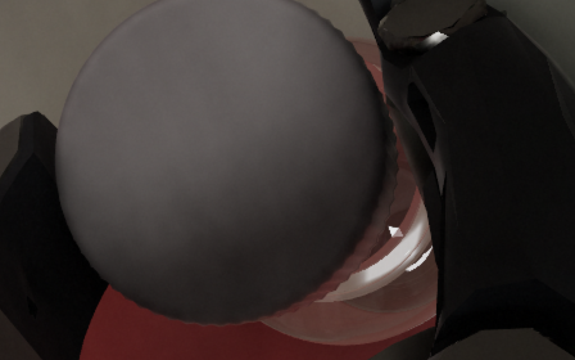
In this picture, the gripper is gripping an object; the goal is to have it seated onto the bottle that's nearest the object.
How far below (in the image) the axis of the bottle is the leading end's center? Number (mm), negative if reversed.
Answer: +2

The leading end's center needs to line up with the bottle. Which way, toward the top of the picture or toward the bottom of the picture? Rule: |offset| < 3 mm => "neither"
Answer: neither

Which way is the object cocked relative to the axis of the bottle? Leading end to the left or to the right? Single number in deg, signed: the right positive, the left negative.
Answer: 0

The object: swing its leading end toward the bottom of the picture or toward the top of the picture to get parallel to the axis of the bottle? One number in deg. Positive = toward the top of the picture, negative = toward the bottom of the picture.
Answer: -1
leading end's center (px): [246, 164]
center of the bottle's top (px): [315, 171]
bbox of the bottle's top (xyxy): [198, 53, 438, 295]
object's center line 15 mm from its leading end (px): [216, 150]
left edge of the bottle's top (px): [196, 174]
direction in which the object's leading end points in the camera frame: [0.20, 0.16, 0.97]
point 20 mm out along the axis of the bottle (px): [293, 155]

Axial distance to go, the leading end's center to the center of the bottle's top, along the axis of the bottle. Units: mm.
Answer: Can't tell exactly from nearly end-on: roughly 19 to 34 mm. A side view would settle it.
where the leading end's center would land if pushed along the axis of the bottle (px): [284, 183]
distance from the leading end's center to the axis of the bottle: 6 mm
